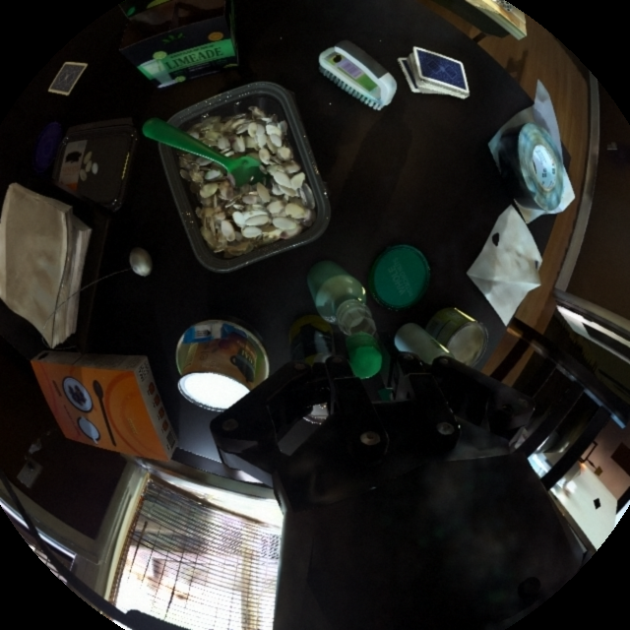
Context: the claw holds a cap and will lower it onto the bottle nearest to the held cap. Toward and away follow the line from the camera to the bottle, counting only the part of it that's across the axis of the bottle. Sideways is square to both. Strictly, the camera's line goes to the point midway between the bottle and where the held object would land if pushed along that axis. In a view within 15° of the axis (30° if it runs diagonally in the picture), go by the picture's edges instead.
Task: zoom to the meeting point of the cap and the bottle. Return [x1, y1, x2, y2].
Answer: [300, 320, 410, 430]
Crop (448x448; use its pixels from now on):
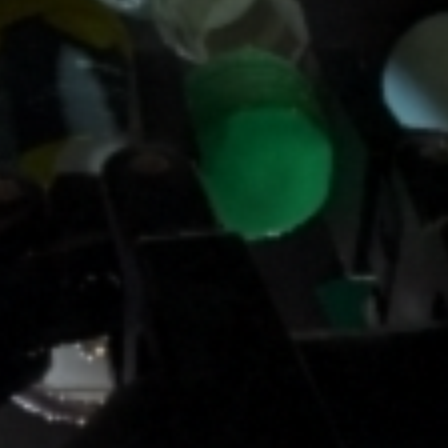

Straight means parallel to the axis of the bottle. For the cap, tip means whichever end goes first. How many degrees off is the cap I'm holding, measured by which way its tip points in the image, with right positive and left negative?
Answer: 5°

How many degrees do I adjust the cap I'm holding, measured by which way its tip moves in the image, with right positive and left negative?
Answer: -5°

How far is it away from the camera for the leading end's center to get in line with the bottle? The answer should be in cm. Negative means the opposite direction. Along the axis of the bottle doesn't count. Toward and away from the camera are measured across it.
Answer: -0.8

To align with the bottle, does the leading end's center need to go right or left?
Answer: right

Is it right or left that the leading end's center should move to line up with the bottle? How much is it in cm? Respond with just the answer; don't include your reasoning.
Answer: right, 0.8 cm

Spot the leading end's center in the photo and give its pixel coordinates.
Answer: (242, 116)

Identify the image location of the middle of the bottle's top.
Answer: (252, 41)

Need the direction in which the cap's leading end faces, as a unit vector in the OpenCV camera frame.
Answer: [0.02, -0.32, 0.95]

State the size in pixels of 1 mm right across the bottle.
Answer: 5.9

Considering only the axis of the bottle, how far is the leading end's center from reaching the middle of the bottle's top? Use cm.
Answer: 0.5 cm

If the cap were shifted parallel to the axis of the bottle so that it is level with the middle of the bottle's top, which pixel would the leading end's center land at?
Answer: (234, 103)
